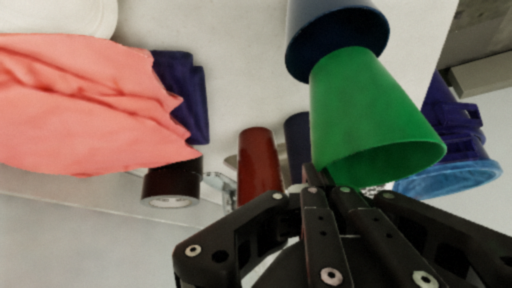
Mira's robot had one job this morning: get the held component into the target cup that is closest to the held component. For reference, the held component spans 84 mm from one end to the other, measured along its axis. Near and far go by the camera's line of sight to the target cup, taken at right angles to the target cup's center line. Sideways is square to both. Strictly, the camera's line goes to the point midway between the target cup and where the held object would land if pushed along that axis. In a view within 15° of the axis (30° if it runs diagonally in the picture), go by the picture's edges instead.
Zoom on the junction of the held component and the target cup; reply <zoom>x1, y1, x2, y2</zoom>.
<zoom>190, 0, 470, 280</zoom>
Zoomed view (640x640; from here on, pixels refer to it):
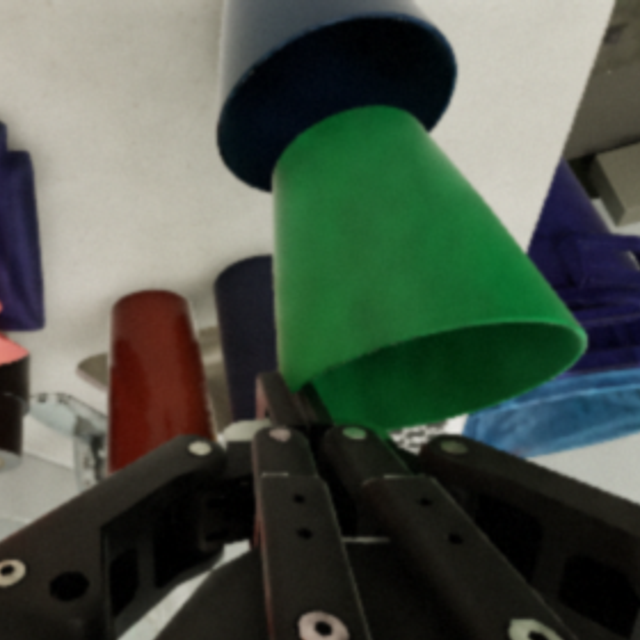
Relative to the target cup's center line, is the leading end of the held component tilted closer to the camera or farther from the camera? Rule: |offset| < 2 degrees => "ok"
ok
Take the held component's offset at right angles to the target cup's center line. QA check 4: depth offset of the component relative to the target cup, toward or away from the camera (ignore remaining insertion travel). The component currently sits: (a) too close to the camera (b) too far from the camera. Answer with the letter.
b
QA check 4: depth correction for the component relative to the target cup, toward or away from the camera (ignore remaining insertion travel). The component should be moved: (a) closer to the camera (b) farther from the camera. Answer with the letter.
a
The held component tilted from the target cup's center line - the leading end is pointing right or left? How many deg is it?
left, 2 degrees
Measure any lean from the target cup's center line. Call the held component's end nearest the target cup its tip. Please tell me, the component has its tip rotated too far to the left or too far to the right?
Too far to the left.
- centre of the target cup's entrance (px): (331, 120)
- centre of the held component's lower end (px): (345, 165)
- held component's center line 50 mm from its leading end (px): (388, 287)
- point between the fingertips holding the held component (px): (280, 400)
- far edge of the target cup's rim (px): (350, 184)
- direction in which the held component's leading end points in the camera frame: [-0.10, -0.88, 0.47]
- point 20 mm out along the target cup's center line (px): (344, 164)
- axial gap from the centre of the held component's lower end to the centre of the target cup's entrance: 14.3 mm
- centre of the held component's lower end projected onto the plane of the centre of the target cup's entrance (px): (336, 135)
